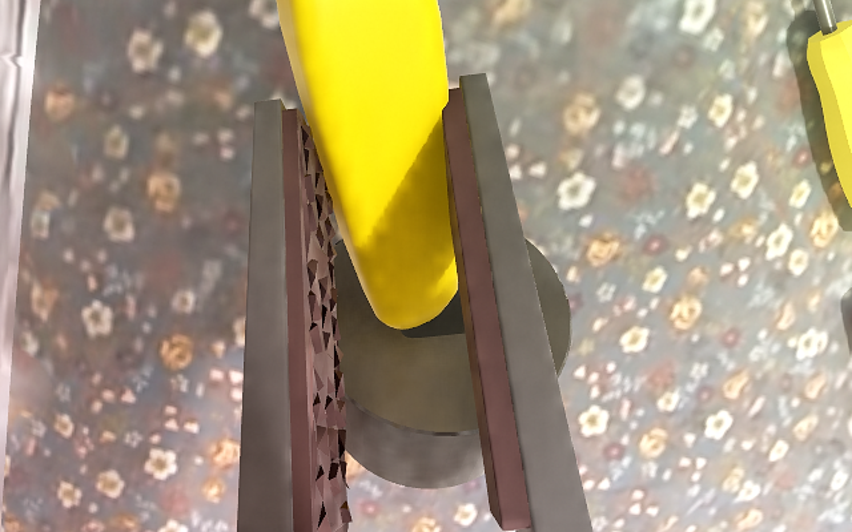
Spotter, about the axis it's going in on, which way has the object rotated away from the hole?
Counterclockwise

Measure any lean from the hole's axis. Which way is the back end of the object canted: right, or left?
It's canted left.

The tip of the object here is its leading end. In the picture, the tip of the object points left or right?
right

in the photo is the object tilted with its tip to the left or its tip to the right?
right

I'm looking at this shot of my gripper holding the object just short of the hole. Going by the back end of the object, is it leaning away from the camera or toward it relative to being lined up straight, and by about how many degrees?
Away from the camera, 2°

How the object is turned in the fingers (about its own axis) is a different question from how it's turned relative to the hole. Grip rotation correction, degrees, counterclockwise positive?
-20°

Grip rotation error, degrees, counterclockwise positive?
+20°

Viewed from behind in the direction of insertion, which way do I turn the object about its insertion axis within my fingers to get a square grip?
Clockwise

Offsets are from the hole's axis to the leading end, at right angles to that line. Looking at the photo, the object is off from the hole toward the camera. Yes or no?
Yes

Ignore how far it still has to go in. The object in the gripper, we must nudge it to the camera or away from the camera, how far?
Away from the camera, 5.8 mm.

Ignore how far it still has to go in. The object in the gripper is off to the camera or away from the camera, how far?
To the camera, 5.8 mm.

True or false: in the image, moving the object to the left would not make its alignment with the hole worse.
False

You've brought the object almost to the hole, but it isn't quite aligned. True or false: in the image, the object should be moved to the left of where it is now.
False
